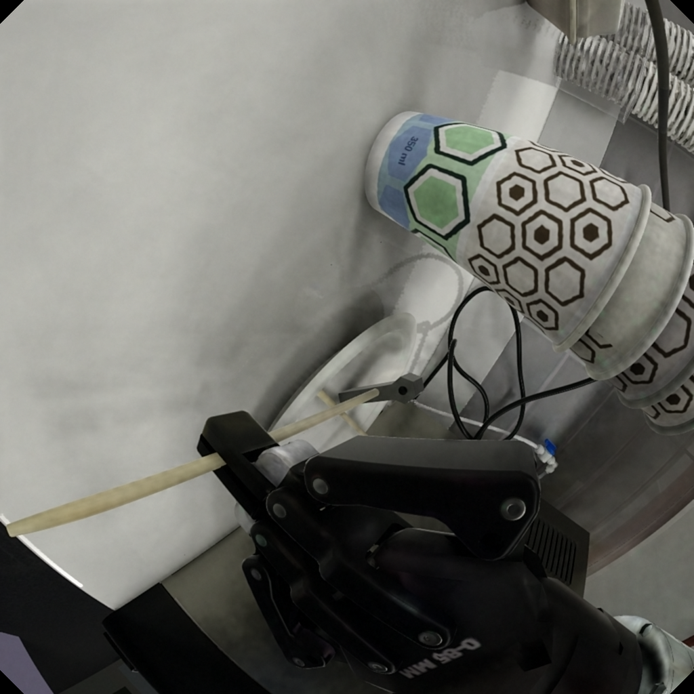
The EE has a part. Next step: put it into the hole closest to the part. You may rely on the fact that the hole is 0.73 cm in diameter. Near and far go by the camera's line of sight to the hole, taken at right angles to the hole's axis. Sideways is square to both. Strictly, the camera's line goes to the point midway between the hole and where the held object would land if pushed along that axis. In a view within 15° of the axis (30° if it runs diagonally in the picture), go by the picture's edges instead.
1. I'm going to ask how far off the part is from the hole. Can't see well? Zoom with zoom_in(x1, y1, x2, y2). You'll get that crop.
zoom_in(350, 340, 450, 440)
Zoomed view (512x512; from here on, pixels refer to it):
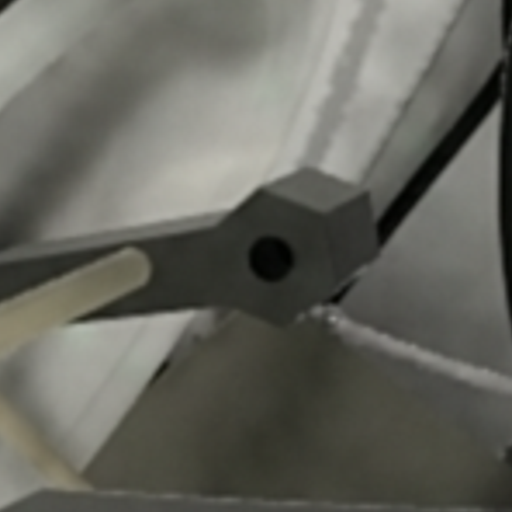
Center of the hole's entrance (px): [270, 259]
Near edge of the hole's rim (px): [290, 249]
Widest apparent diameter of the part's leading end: 39 px
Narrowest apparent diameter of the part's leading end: 35 px
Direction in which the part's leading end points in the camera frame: [0.46, -0.05, 0.89]
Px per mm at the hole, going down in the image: 6.5
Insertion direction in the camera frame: [0.46, -0.04, 0.89]
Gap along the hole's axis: 28.1 mm
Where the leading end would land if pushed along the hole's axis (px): [200, 237]
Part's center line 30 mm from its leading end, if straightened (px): [43, 307]
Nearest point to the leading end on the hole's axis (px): [210, 292]
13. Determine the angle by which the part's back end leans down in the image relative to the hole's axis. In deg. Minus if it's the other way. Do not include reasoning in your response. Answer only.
0.4
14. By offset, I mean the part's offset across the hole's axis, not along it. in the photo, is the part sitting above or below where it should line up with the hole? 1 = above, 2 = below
1
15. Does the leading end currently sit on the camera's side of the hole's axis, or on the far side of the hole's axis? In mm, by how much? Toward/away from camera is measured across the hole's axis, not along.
Far side, 8.9 mm
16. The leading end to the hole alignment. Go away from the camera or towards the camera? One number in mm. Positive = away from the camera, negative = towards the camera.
-8.9
